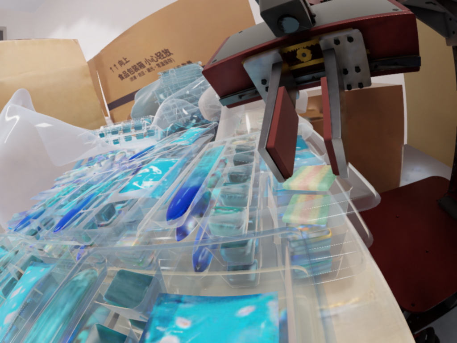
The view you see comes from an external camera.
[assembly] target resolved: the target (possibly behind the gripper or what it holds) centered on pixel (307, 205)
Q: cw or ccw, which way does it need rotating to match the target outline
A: ccw
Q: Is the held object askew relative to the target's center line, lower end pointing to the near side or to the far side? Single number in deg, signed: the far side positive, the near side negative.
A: -5
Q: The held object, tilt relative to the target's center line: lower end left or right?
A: Right
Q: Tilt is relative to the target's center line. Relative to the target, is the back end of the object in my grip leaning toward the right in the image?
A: No
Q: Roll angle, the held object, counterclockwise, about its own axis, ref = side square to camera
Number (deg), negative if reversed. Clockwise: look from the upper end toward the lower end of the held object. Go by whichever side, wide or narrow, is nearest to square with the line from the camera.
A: -25
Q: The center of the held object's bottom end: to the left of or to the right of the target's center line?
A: Right
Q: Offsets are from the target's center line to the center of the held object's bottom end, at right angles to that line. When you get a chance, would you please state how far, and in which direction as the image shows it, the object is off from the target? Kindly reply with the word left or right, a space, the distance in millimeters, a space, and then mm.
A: right 3.7 mm
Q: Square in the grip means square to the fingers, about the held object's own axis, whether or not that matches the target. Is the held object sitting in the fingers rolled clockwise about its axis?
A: Yes
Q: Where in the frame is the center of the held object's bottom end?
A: [313, 179]
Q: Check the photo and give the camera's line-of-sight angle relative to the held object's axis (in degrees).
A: 67°
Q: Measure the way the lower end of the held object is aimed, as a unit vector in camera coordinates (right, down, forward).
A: [0.28, 0.92, 0.26]
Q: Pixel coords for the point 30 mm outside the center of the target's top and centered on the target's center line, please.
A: [301, 146]
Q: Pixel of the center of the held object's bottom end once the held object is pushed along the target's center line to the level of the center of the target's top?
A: [315, 206]
